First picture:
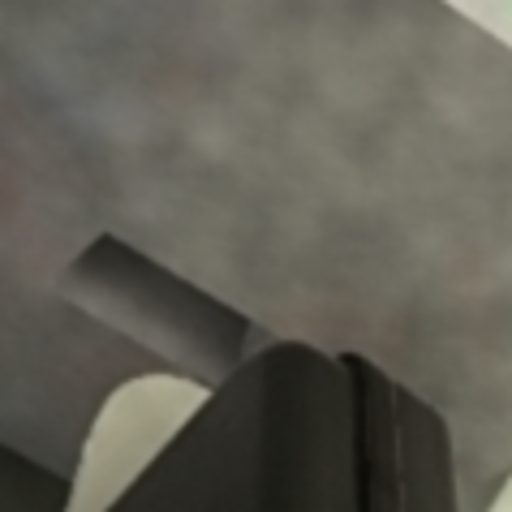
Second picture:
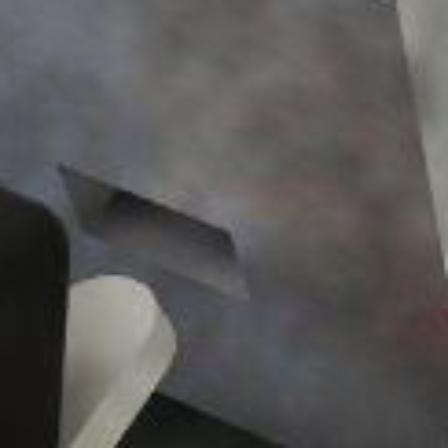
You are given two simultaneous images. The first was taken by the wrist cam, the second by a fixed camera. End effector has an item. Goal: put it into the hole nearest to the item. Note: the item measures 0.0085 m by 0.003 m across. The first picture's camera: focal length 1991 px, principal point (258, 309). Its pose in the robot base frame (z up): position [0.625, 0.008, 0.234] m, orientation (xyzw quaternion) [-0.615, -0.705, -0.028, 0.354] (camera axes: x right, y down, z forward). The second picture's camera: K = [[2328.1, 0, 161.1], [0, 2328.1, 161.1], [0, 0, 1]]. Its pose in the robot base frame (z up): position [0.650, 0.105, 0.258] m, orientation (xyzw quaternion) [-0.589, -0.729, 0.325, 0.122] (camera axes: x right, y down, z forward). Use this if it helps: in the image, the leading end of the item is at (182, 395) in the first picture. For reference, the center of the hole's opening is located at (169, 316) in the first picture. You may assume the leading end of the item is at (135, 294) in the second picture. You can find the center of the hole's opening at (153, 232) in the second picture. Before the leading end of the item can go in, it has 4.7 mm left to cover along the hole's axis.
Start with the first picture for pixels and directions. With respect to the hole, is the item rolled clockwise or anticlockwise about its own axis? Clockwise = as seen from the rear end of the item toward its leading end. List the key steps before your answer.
Across its leading end, its midline runs from (126, 374) to (238, 415)
Matched to the hole, that would run from (132, 367) to (231, 422)
So it's rolled about 15° anticlockwise
Final answer: anticlockwise

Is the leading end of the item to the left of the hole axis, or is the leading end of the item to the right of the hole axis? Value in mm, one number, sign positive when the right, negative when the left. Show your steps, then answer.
Leading end at (182, 395), hole at (169, 316)
Gap along the axis ≈ 4.7 mm
Pushed straight in, it lands at (204, 328)
Its miss has a component of 37.4 px to the right
Scale that way ≈ 17.55 px/mm
Offset = 37.4 / 17.55 = 2.1 mm
Final answer: 2.1

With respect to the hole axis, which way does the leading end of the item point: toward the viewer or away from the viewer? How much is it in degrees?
away, 1°

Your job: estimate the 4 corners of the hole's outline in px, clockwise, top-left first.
(43, 286), (105, 231), (295, 346), (227, 393)

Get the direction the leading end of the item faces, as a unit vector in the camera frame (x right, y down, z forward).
[0.19, -0.78, 0.60]

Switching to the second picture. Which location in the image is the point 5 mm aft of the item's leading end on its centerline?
(91, 356)

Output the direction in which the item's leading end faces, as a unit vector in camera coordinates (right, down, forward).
[0.52, -0.71, 0.49]

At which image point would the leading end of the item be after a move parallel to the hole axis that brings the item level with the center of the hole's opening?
(177, 236)

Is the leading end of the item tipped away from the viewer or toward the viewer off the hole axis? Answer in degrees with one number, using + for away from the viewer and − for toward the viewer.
3
